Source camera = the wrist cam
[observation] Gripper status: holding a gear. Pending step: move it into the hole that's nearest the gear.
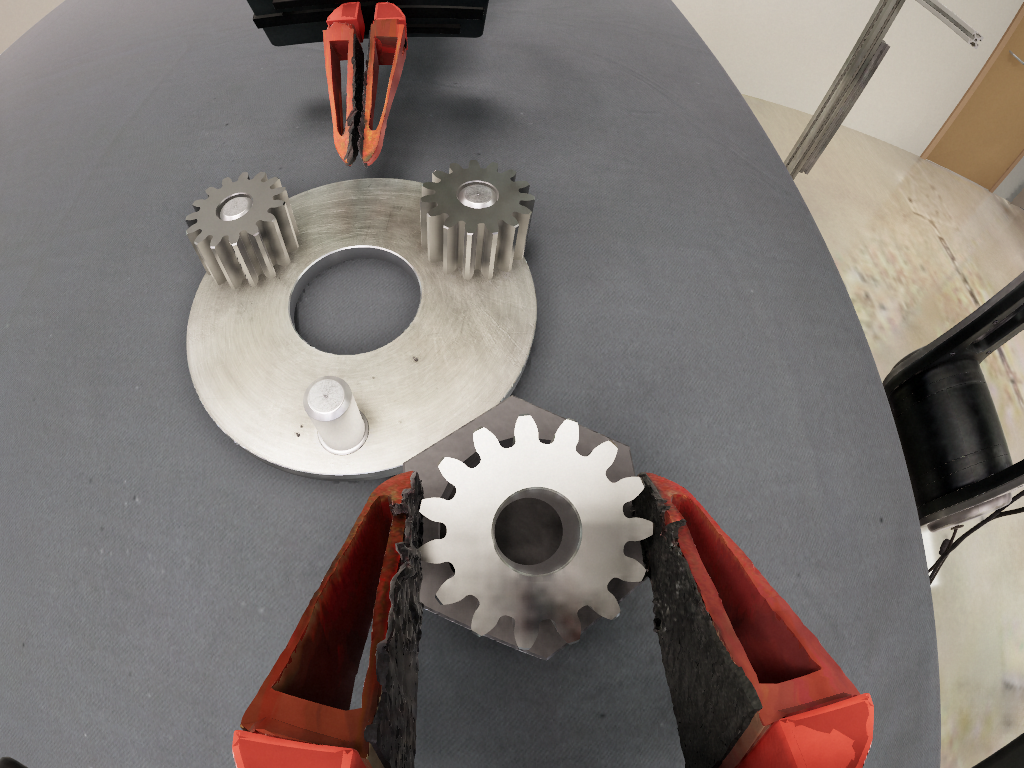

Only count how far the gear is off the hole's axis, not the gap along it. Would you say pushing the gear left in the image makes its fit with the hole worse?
Yes

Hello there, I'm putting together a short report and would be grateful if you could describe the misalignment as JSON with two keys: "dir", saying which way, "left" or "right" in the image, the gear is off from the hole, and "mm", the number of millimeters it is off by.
{"dir": "left", "mm": 1.5}

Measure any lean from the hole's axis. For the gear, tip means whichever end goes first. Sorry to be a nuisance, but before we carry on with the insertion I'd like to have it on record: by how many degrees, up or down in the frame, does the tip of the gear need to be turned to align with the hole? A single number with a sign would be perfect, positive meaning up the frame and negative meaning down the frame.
-10.8°

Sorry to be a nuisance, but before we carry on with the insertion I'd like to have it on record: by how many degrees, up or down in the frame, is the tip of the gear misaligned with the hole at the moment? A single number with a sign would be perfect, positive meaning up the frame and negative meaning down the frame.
+10.8°

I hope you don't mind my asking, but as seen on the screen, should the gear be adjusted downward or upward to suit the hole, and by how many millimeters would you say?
Upward, 4.5 mm

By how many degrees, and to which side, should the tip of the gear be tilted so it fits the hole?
4.8° to the left
